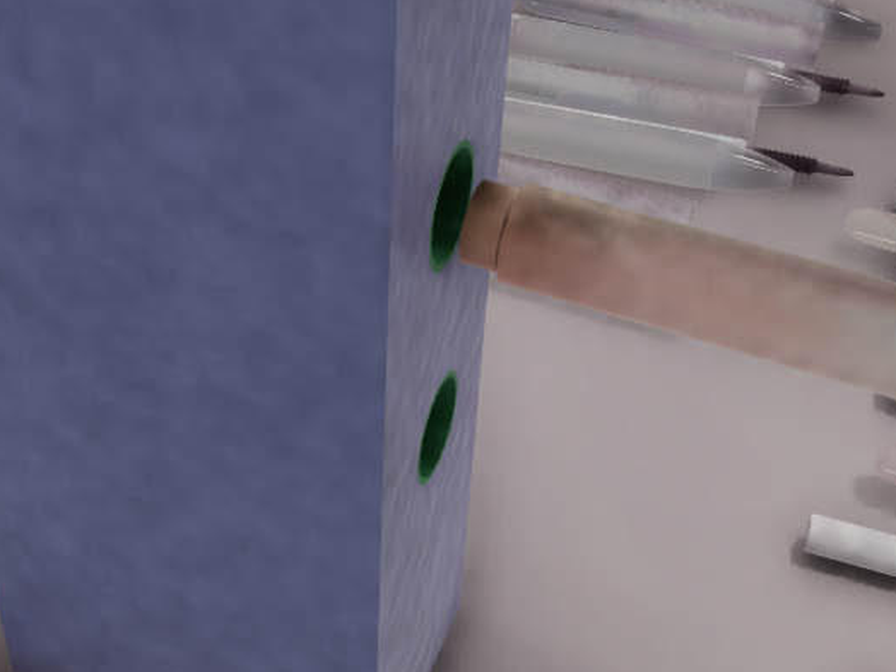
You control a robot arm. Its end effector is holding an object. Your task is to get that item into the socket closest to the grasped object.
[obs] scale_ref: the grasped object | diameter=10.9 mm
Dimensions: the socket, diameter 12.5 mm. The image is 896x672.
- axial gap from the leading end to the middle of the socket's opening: 1.8 mm
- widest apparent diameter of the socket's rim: 121 px
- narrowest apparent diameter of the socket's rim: 30 px
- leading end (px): [474, 221]

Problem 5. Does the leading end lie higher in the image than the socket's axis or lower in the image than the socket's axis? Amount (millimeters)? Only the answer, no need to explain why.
1.0 mm lower
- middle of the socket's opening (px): [452, 206]
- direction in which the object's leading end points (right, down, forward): [-0.93, -0.28, 0.25]

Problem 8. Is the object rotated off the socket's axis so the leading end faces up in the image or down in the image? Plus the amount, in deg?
2° up

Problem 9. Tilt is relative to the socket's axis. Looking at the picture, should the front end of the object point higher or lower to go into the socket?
lower
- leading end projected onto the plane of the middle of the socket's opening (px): [458, 217]
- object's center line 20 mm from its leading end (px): [657, 273]
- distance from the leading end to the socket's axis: 3.7 mm
